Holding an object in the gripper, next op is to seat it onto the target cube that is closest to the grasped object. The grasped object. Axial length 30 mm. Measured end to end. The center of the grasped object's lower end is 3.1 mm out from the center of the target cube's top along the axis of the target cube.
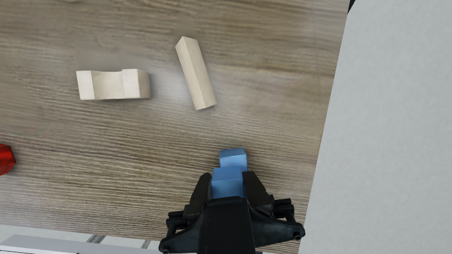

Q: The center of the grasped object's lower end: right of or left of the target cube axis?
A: left
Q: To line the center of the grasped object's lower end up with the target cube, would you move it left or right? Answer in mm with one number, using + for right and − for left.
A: +7.3
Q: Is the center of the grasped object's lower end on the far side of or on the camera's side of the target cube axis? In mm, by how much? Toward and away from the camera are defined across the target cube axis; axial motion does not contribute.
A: 8.7 mm to the far side
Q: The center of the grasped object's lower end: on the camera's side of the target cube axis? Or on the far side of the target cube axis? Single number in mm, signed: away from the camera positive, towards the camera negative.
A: +8.7
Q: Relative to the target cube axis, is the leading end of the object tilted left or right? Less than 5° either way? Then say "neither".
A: neither
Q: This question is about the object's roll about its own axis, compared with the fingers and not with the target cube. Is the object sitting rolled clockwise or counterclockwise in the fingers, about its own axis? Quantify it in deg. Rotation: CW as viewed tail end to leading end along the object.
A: 1° clockwise
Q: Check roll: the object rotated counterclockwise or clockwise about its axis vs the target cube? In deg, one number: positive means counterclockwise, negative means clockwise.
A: -1
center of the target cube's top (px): [234, 169]
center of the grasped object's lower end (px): [228, 178]
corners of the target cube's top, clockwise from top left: [218, 157], [246, 154], [249, 180], [222, 184]
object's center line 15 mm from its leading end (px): [228, 186]
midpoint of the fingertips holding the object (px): [227, 180]
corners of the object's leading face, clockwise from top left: [213, 167], [240, 164], [242, 189], [216, 191]
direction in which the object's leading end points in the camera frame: [0.00, -0.22, 0.98]
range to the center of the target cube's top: 20.7 cm
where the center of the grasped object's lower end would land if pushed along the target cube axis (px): [228, 177]
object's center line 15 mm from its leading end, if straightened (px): [228, 185]
